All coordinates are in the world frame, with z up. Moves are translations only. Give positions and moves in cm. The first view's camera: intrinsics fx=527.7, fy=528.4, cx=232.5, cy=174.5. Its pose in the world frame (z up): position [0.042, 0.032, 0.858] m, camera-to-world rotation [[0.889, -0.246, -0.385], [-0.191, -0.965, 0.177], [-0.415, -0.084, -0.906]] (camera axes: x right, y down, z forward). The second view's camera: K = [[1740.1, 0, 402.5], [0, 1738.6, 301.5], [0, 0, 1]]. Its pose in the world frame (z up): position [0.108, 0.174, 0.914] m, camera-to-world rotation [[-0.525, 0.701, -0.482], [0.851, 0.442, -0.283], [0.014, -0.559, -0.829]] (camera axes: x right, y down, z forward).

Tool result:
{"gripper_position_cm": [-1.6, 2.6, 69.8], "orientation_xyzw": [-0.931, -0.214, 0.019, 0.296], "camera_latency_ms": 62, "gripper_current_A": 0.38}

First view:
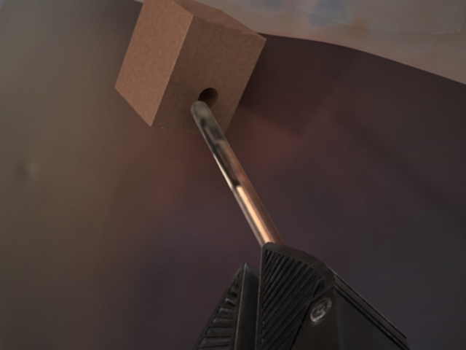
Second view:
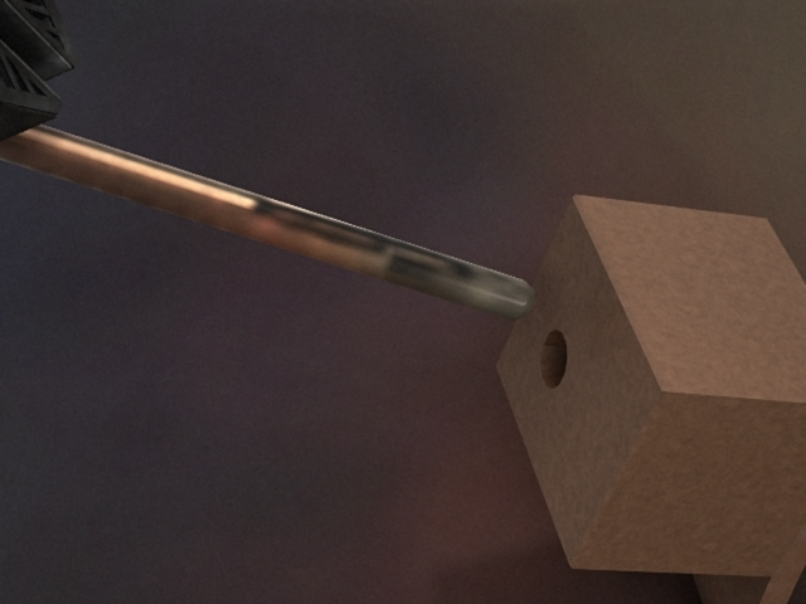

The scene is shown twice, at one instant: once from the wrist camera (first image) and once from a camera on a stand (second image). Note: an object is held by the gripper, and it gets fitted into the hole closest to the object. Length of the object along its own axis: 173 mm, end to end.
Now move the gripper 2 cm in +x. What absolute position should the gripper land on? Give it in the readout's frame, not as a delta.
[0.4, 2.6, 69.8]

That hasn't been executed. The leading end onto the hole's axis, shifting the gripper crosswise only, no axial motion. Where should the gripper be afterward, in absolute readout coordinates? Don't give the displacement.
[-1.1, 2.6, 68.8]
